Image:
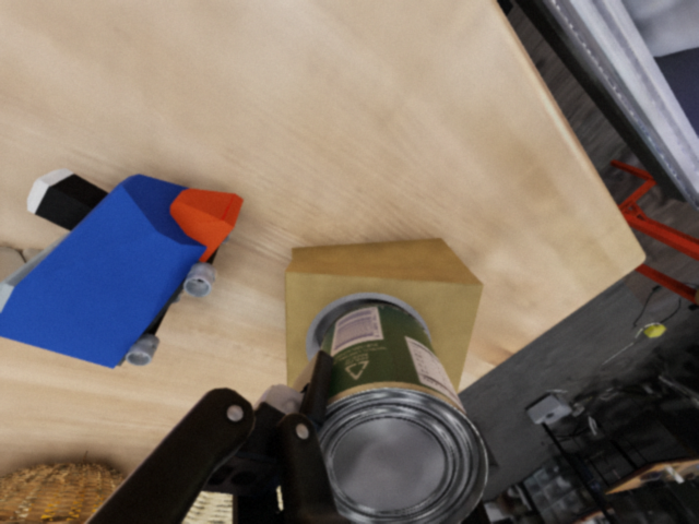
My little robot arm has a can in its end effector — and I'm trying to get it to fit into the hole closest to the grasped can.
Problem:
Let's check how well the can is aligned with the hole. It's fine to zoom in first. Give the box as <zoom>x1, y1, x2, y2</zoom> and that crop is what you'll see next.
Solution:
<zoom>260, 224, 560, 524</zoom>
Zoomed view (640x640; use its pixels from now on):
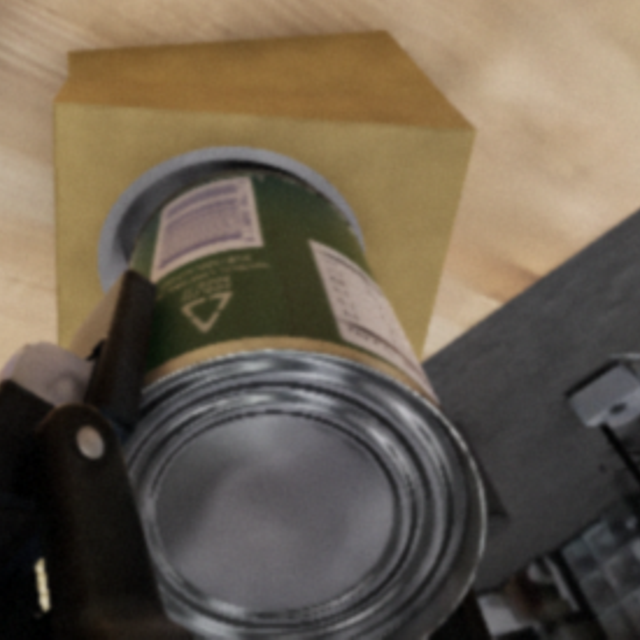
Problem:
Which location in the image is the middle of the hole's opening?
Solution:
(230, 266)
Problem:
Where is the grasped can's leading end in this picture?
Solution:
(246, 279)
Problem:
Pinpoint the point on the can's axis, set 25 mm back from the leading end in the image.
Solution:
(252, 335)
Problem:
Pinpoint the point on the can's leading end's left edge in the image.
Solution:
(128, 285)
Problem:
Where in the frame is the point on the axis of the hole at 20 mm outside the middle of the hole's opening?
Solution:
(232, 315)
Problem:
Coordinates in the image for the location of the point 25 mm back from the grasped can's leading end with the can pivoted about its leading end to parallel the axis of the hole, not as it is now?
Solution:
(251, 346)
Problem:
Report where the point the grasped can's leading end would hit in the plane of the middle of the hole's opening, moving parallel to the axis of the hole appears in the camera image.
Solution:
(245, 269)
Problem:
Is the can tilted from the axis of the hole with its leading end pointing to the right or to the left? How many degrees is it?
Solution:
1 deg left
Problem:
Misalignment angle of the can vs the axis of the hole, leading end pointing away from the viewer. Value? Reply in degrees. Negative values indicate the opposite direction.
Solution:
8
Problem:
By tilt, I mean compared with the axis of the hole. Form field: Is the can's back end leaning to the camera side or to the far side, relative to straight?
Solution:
The back end leans 8° to the camera side.
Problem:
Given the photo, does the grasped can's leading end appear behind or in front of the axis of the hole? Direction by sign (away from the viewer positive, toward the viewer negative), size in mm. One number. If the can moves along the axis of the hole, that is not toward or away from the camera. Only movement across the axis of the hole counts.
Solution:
1.1
